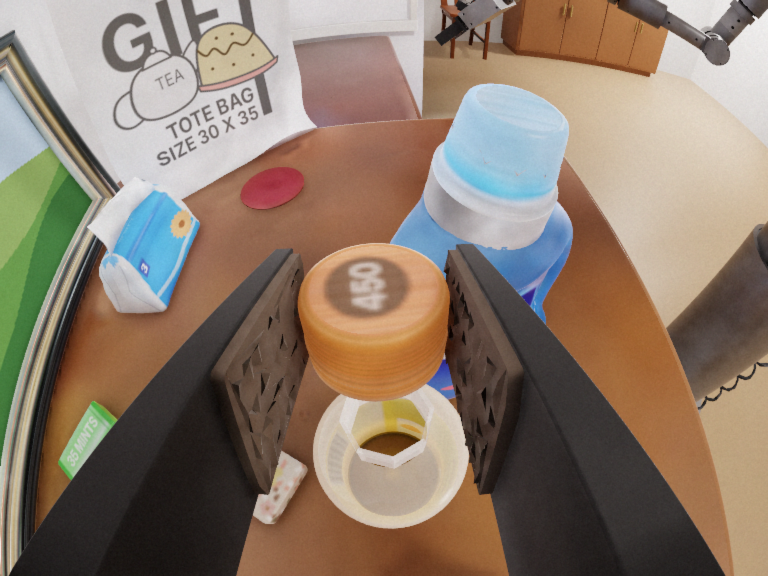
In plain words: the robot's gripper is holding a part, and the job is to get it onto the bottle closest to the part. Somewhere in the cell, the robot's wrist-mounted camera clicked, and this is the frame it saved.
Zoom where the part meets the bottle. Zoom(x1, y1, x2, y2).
zoom(250, 256, 570, 576)
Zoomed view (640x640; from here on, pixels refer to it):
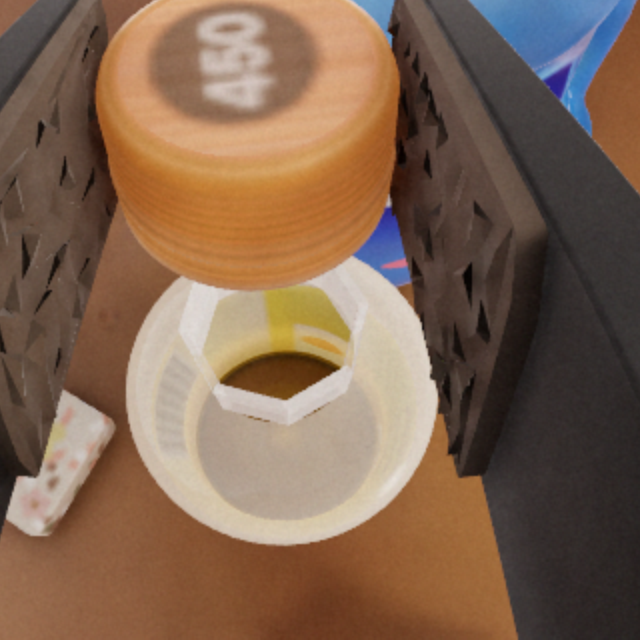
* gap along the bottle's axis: 22 mm
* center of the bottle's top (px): (273,318)
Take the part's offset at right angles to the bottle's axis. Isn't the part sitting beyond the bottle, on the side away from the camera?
Yes
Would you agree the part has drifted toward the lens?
No
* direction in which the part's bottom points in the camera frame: [0.04, 0.73, 0.68]
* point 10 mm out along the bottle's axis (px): (271,297)
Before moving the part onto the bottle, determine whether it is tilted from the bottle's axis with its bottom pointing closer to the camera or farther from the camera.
closer
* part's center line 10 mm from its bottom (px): (249,117)
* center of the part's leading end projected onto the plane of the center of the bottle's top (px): (262,244)
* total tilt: 11°
